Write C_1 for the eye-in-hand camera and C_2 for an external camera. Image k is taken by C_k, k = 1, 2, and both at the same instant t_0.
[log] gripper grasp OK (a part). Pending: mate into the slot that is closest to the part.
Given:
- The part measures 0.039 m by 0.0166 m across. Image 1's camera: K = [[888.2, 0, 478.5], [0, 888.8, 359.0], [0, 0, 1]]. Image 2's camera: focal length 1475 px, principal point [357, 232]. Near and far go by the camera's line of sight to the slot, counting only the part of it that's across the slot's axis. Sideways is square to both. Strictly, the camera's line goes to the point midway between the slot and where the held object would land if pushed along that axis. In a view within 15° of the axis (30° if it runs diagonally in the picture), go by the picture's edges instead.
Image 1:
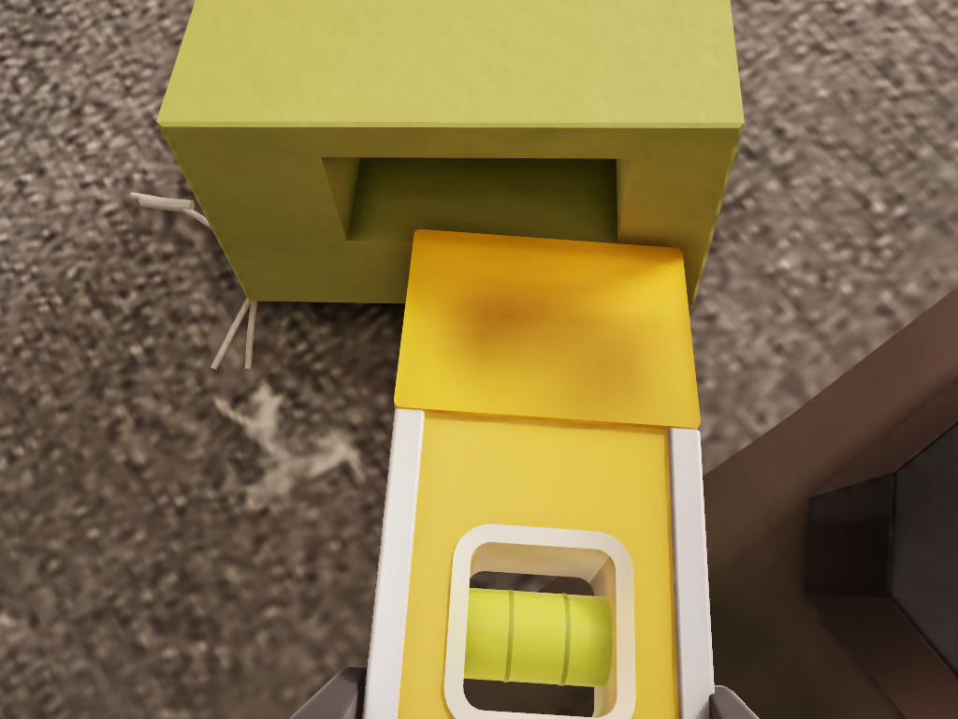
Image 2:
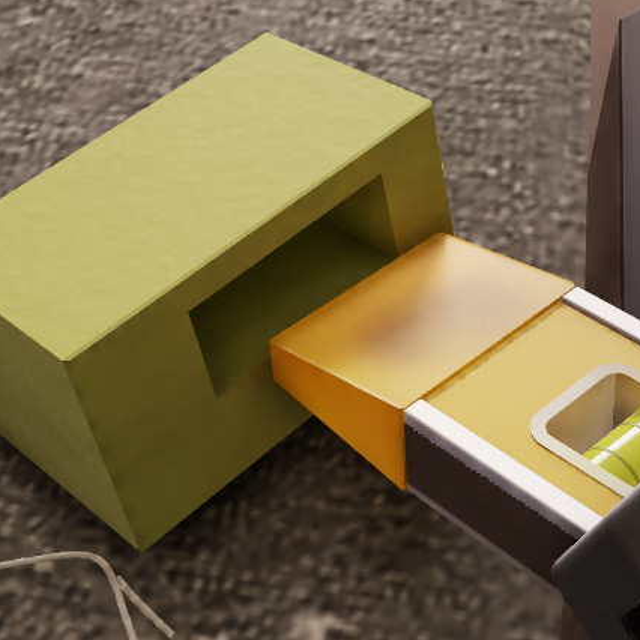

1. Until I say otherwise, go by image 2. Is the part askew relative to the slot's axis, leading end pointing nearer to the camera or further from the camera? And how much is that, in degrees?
3 deg nearer
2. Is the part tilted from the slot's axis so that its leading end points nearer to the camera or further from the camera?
Nearer
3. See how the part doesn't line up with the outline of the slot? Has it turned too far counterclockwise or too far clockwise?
clockwise
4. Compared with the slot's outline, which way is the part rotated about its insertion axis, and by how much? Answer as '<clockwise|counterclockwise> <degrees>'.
clockwise 6
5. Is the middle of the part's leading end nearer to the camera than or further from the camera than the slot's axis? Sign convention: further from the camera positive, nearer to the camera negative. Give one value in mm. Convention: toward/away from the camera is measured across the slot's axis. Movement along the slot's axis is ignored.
+14.2
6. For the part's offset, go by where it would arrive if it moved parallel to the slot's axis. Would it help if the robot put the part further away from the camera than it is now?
No
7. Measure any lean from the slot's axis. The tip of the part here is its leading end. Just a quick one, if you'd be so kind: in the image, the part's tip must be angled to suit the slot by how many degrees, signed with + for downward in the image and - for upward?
+2°
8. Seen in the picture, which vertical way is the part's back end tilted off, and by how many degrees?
Down, 2°
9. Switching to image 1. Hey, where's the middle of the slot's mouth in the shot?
[476, 202]
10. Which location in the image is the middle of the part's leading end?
[545, 252]
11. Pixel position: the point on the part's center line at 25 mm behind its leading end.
[541, 406]
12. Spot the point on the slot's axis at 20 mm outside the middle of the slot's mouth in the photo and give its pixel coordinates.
[467, 324]
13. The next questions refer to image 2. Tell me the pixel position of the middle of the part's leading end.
[358, 301]
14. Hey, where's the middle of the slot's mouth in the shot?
[300, 283]
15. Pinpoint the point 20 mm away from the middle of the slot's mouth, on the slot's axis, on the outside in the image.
[388, 334]
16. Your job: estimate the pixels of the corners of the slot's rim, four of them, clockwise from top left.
[187, 312], [381, 172], [398, 259], [216, 398]
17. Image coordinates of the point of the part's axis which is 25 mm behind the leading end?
[469, 370]
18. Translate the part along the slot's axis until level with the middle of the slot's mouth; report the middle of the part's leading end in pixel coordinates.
[355, 300]
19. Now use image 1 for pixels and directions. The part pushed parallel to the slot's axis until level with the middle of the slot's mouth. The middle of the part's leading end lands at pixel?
[545, 249]
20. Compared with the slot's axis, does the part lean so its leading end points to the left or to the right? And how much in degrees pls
0 deg
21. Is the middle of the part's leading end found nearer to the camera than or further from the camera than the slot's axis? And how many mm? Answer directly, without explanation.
10.0 mm further
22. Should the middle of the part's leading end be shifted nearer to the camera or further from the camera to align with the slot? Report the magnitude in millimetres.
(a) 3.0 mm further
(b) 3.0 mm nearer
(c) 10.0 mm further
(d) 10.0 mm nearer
d
